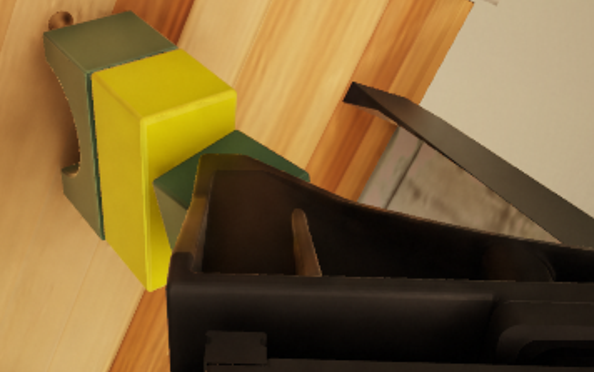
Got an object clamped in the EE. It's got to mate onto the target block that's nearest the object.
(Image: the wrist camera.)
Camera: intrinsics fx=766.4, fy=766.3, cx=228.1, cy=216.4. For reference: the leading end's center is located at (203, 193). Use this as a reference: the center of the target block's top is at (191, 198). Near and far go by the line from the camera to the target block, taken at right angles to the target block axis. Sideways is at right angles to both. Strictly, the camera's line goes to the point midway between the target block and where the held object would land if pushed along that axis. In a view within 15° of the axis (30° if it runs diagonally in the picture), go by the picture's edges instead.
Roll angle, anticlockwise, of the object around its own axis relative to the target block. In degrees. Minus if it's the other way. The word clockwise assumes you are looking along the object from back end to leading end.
+10
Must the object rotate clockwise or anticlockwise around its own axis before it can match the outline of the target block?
Clockwise
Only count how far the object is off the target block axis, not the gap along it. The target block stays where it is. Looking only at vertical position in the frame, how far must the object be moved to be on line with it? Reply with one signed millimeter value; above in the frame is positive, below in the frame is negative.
-3.4 mm
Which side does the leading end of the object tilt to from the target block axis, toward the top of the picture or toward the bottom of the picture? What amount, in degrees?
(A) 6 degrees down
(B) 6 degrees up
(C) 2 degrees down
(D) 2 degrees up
A
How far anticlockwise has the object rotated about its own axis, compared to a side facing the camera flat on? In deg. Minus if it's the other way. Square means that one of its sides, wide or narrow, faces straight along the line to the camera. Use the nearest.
-30
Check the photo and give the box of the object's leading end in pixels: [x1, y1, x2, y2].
[149, 126, 250, 258]
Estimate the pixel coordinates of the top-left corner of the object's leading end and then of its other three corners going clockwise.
(149, 179), (236, 126), (250, 205), (171, 258)
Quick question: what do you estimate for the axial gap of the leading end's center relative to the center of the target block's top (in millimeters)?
2.0 mm
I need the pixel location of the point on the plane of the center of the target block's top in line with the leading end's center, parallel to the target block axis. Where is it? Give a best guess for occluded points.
(199, 189)
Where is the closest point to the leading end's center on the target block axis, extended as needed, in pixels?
(195, 202)
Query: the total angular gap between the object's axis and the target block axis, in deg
6 degrees
